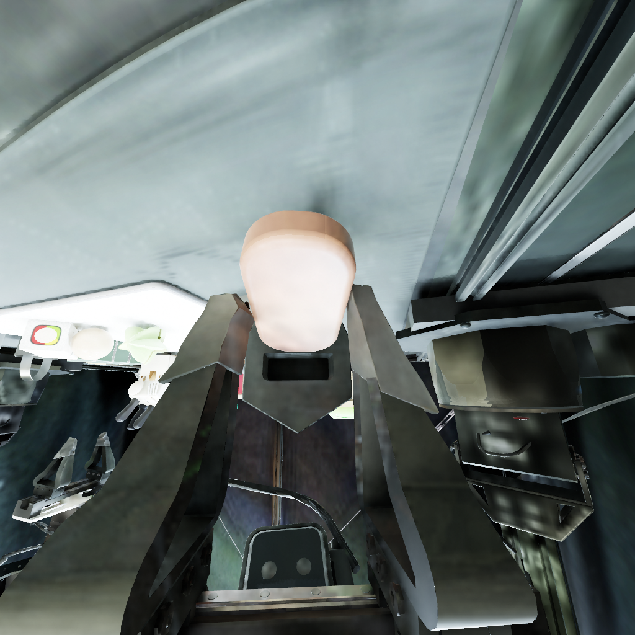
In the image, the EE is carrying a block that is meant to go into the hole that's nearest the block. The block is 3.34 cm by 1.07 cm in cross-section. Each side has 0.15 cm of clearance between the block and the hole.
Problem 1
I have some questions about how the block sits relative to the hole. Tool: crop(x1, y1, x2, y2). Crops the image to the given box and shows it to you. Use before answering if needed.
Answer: crop(160, 150, 440, 430)
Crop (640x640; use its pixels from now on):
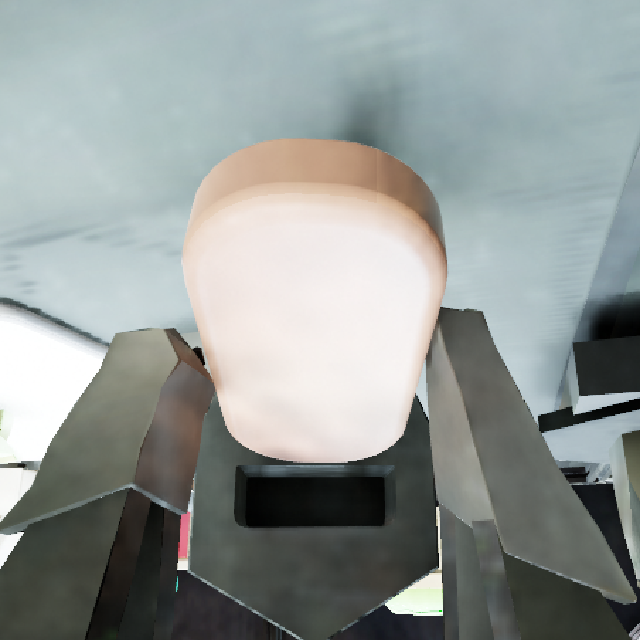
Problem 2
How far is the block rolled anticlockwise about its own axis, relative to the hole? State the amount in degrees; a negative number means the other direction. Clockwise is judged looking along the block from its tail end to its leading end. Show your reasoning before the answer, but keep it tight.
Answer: Across its leading end, its midline runs from (276, 441) to (356, 443)
Matched to the hole, that would run from (276, 442) to (356, 442)
So it's rolled about 2° clockwise
=> -2
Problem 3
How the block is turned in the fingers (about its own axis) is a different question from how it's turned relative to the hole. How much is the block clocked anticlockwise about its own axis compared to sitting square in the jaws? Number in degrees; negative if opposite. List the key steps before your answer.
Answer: Across its leading end, its midline runs from (276, 441) to (356, 443)
Square in the fingers, that would run from (276, 441) to (356, 442)
So it's rolled about 1° clockwise
=> -1
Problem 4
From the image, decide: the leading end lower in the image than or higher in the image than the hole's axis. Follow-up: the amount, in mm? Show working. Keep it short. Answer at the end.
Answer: Leading end at (316, 442), hole at (316, 495)
Gap along the axis ≈ 12.0 mm
Pushed straight in, it lands at (316, 451)
Its miss has a component of 43.9 px toward the top of the picture
Scale that way ≈ 4.42 px/mm
Offset = 43.9 / 4.42 = 9.9 mm
=> Higher, 9.9 mm
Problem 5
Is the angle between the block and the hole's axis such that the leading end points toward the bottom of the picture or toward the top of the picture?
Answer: Down
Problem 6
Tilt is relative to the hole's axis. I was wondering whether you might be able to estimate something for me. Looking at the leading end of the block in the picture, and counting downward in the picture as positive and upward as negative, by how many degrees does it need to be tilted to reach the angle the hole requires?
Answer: -16°
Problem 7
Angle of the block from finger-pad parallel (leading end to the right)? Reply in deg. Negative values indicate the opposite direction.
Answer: 0
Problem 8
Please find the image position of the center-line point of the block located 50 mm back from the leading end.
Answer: (317, 275)
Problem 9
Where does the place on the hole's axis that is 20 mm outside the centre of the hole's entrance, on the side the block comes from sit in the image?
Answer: (316, 486)
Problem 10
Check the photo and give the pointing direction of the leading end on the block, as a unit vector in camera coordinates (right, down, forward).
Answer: [-0.07, 0.54, 0.84]
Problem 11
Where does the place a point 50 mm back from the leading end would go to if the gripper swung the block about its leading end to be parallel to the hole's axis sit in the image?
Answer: (317, 368)
